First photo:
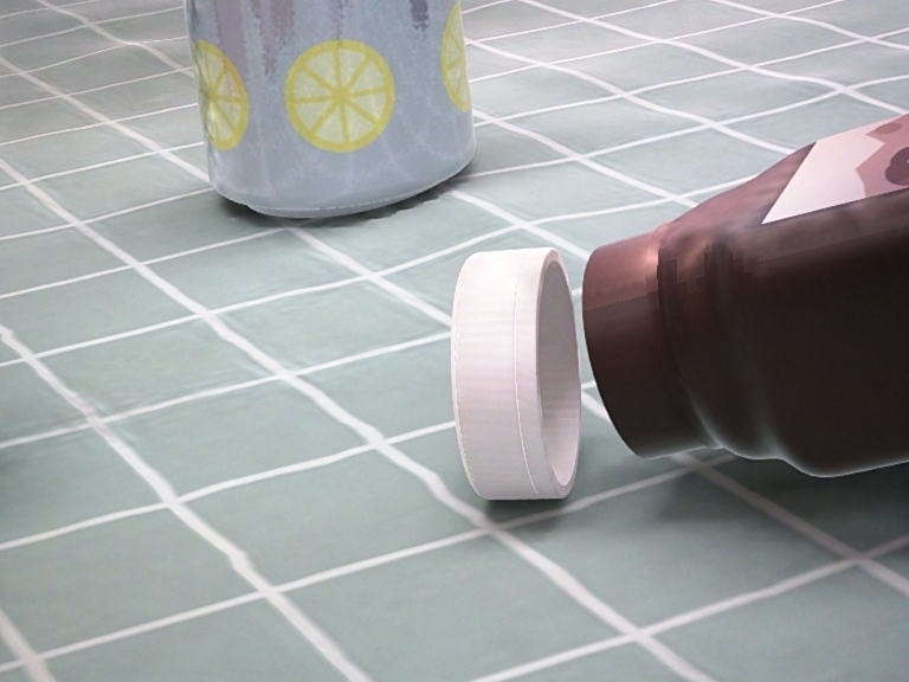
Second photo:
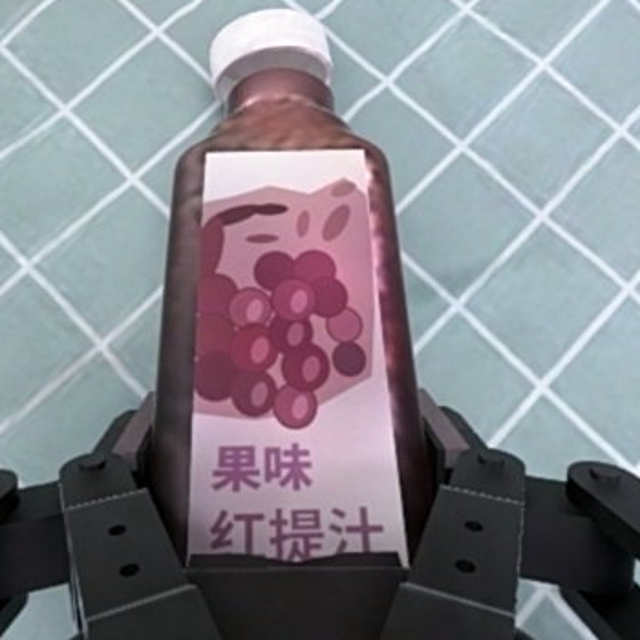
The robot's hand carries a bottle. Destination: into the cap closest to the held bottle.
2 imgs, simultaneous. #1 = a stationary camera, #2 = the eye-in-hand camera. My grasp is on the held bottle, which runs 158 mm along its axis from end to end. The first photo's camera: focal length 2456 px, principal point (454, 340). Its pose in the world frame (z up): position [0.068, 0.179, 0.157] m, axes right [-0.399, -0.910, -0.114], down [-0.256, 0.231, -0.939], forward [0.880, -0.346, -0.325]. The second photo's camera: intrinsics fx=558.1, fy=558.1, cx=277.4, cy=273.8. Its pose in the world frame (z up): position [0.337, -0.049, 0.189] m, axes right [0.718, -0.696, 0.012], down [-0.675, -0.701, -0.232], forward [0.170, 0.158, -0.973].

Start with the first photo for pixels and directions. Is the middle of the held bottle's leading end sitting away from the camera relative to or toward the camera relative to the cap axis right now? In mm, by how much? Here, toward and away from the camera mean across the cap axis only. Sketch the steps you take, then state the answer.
The first photo: leading end at (628, 351), cap at (559, 372)
The second photo: leading end at (280, 109), cap at (273, 83)
Let g be the gap along the axis, d the offset away from the first photo's camera, and s the offset downward in the first photo
s ≈ -3.0 mm
In the first photo it looks 11.3 mm out along the axis: 0.98 g + 0.18 d = 11.3
In the second photo it looks 0.7 mm across the axis (right is positive): 0.9 d - 0.44 s = 0.7
Solving: g = 11.7 mm, d = -0.7 mm
Answer: Toward, 0.7 mm
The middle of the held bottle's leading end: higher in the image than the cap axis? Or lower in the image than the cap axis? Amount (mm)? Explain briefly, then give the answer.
Leading end at (628, 351), cap at (559, 372)
Gap along the axis ≈ 11.6 mm
Pushed straight in, it lands at (557, 354)
Its miss has a component of 18.2 px up in the image
Scale that way ≈ 6.15 px/mm
Offset = 18.2 / 6.15 = 3.0 mm
Answer: Higher, 3.0 mm
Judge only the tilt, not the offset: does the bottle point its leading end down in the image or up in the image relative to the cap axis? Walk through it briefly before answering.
Leading end at (628, 351)
30 mm back along its center line: (803, 310)
If it were straight, that would be at (815, 343)
The difference has a component of 33.6 px up in the image
At about 6.35 px/mm, that's 33.6 / 6.35 = 5.3 mm
Its rear end leans asin(5.3 / 30) = 10° that way, so its leading end points down in the image
Answer: Down
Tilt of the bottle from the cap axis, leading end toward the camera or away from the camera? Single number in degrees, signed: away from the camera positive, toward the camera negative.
12
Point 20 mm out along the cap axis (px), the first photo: (681, 367)
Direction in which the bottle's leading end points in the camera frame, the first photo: [-0.88, 0.22, 0.42]
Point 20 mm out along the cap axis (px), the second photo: (283, 137)
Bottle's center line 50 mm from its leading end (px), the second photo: (284, 240)
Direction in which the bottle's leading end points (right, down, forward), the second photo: [-0.02, -0.89, 0.46]
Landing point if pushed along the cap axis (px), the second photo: (275, 78)
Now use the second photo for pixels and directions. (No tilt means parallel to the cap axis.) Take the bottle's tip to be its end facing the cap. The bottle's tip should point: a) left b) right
a
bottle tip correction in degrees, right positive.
-6
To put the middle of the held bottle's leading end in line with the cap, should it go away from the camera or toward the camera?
Away
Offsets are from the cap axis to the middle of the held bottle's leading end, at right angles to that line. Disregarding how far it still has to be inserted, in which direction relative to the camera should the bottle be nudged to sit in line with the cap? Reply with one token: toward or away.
away
